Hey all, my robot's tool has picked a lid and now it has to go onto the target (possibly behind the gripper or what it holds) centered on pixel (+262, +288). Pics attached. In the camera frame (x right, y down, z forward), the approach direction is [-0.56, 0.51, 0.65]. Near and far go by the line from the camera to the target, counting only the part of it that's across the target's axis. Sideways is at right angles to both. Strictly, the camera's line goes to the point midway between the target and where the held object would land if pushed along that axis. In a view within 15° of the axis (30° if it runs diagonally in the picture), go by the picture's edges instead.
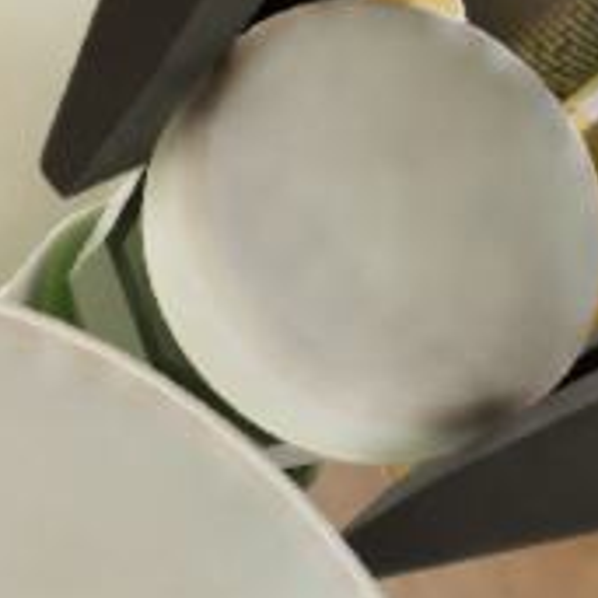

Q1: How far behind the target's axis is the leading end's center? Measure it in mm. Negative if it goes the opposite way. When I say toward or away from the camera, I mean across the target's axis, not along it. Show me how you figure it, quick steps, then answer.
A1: Leading end at [358, 245], target at [262, 288]
Gap along the axis ≈ 12.5 mm
Pushed straight on, it lands at [266, 324]
Its miss has a component of 20.3 px toward the viewer
Scale that way ≈ 9.21 px/mm
Offset = 20.3 / 9.21 = 2.2 mm
Answer: -2.2
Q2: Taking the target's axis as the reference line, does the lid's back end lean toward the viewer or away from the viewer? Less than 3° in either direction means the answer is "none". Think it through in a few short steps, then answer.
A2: Leading end at [358, 245]
10 mm back along its center line: [416, 192]
If it were straight, that would be at [440, 173]
The difference has a component of 25.7 px toward the viewer
At about 9.18 px/mm, that's 25.7 / 9.18 = 2.8 mm
Its back end leans asin(2.8 / 10) = 16° that way, so its leading end points away from the viewer
Answer: toward
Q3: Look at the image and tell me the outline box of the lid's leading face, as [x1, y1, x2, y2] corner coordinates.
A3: [141, 44, 556, 464]
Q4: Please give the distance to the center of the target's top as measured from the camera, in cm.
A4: 13.9 cm
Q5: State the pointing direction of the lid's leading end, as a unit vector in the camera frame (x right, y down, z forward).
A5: [-0.39, 0.38, 0.84]
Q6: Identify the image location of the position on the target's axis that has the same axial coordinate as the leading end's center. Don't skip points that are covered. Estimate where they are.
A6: [352, 207]
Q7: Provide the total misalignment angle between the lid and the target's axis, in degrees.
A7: 16
